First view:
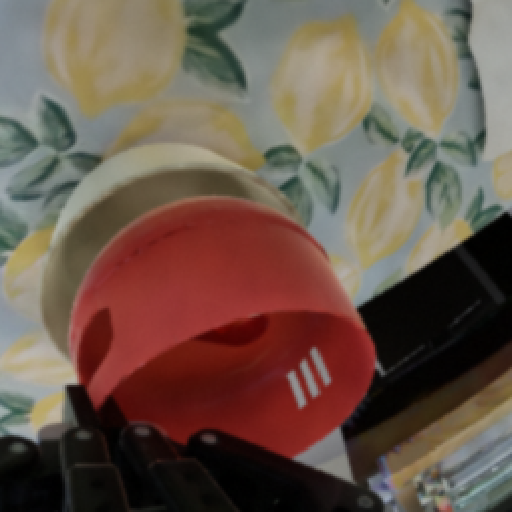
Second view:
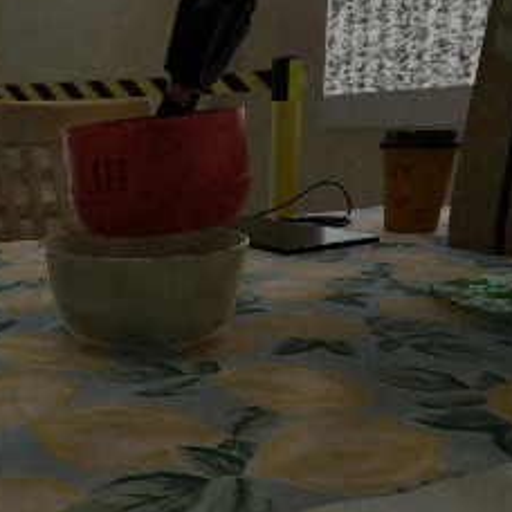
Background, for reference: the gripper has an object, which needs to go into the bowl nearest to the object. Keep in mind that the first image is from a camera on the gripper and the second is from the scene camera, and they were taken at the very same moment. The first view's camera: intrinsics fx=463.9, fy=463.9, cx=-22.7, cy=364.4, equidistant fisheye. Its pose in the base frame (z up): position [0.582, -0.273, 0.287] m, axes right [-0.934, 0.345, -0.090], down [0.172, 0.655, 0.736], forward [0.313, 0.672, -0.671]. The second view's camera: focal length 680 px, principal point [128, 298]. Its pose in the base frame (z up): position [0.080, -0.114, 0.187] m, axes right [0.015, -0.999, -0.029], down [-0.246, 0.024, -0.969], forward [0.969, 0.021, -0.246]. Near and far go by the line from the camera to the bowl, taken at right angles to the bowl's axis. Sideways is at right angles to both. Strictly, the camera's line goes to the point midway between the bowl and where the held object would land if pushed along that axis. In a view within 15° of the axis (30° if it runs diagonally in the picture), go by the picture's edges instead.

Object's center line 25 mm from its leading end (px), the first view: [208, 334]

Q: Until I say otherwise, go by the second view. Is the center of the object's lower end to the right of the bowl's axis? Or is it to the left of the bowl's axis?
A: Right
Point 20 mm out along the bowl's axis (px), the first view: [192, 326]

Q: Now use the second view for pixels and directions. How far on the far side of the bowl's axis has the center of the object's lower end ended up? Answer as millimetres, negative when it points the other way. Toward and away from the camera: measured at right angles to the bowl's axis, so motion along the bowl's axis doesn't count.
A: -2.2

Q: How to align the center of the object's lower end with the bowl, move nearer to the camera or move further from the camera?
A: Further
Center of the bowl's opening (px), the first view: [183, 299]

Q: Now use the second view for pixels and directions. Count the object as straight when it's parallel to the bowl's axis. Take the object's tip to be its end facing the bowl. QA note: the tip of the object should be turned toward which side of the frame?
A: Left

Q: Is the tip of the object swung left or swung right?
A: It's swung right.
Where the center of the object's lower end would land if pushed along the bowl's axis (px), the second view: [162, 239]
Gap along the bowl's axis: 12.2 mm
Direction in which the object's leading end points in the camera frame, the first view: [0.04, -0.78, 0.62]
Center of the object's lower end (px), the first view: [193, 293]
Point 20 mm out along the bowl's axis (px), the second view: [142, 210]

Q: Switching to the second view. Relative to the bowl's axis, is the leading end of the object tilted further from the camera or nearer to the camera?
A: Further
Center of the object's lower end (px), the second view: [162, 221]
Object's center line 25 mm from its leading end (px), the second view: [158, 185]
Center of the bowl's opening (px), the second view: [143, 239]
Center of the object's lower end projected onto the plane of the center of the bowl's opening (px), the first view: [186, 277]

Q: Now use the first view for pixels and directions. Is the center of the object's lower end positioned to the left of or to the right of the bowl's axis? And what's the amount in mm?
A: Right, 5.4 mm

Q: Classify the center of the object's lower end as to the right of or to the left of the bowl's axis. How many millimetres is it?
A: Right, 5.4 mm
